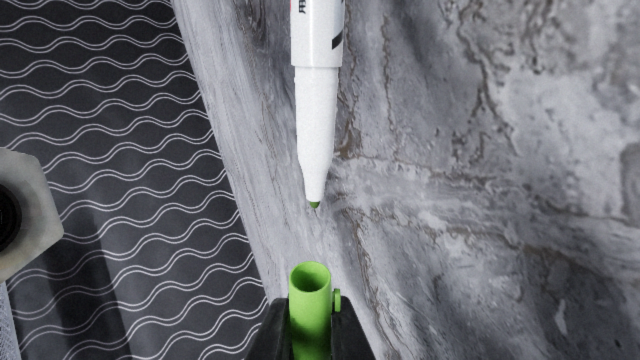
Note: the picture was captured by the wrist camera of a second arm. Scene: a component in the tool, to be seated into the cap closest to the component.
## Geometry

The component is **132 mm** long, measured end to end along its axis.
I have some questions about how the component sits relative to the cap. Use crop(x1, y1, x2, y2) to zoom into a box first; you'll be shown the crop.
crop(190, 50, 460, 320)
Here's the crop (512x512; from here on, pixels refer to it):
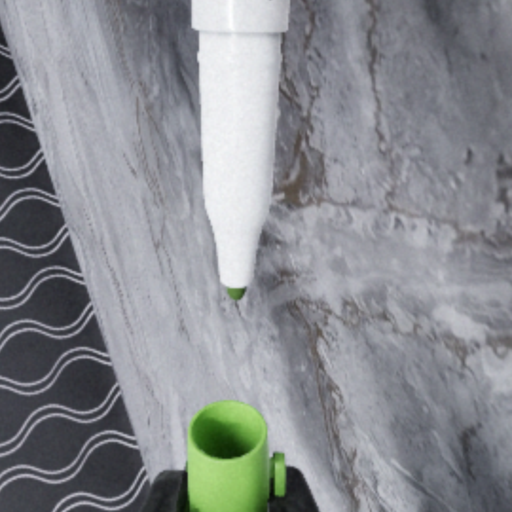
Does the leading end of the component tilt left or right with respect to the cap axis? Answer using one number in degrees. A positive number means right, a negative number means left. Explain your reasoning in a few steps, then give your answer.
Leading end at (236, 300)
30 mm back along its center line: (239, 53)
If it were straight, that would be at (232, 60)
The difference has a component of 8.7 px right
At about 9.67 px/mm, that's 8.7 / 9.67 = 0.9 mm
Its back end leans asin(0.9 / 30) = 2° that way, so its leading end points left
Final answer: -2
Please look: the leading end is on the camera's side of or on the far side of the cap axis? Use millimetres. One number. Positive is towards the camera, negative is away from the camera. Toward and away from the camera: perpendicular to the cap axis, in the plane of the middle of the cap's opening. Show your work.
Leading end at (236, 300), cap at (227, 429)
Gap along the axis ≈ 18.5 mm
Pushed straight in, it lands at (238, 403)
Its miss has a component of 25.3 px away from the camera
Scale that way ≈ 5.5 px/mm
Offset = 25.3 / 5.5 = 4.6 mm
Final answer: -4.6
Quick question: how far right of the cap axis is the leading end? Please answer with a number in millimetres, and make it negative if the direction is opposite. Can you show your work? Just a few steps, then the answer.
Leading end at (236, 300), cap at (227, 429)
Gap along the axis ≈ 18.5 mm
Pushed straight in, it lands at (238, 403)
Its miss has a component of 11.1 px right
Scale that way ≈ 7.15 px/mm
Offset = 11.1 / 7.15 = 1.6 mm
Final answer: 1.6
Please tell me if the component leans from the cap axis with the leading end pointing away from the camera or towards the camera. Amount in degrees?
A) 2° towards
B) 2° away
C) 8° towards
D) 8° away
C
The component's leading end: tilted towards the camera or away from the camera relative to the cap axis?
towards
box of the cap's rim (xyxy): [192, 403, 262, 458]
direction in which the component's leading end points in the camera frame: [-0.02, 0.91, 0.41]
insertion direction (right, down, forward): [0.00, 0.85, 0.53]
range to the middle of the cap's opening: 8.5 cm
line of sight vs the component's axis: 61°
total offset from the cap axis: 4.9 mm
